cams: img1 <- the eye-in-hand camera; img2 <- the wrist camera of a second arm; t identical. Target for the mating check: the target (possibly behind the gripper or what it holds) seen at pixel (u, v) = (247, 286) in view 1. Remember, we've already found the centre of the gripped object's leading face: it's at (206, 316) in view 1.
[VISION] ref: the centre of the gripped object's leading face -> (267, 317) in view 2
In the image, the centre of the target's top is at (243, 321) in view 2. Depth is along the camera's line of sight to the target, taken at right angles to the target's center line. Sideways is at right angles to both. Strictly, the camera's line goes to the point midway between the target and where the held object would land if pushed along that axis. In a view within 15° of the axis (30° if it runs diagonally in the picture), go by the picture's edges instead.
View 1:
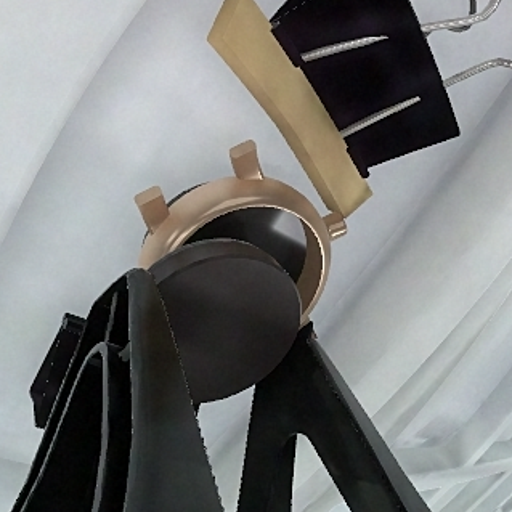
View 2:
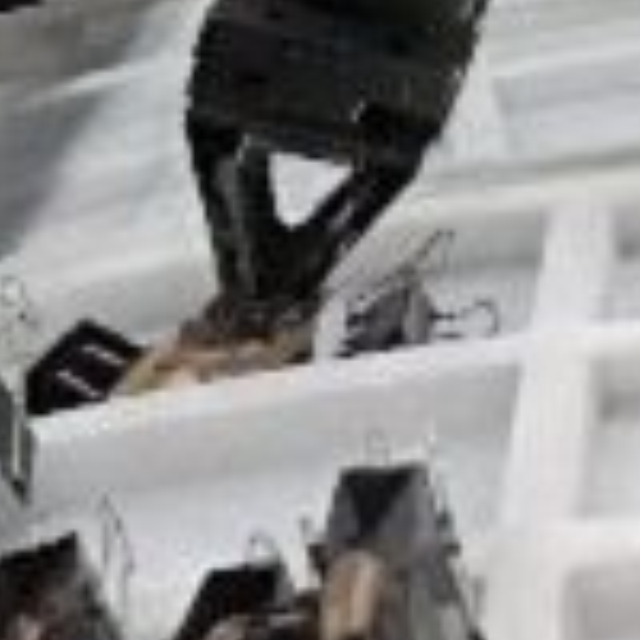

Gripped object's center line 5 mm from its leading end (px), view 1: (215, 332)
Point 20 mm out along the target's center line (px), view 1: (291, 350)
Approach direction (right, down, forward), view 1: [-0.35, -0.58, 0.74]
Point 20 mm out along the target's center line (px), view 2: (228, 260)
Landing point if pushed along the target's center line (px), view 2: (268, 323)
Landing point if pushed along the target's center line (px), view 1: (203, 311)

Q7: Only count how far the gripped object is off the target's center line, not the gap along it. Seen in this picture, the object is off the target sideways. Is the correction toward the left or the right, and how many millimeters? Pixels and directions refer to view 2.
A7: Toward the left, 7 mm
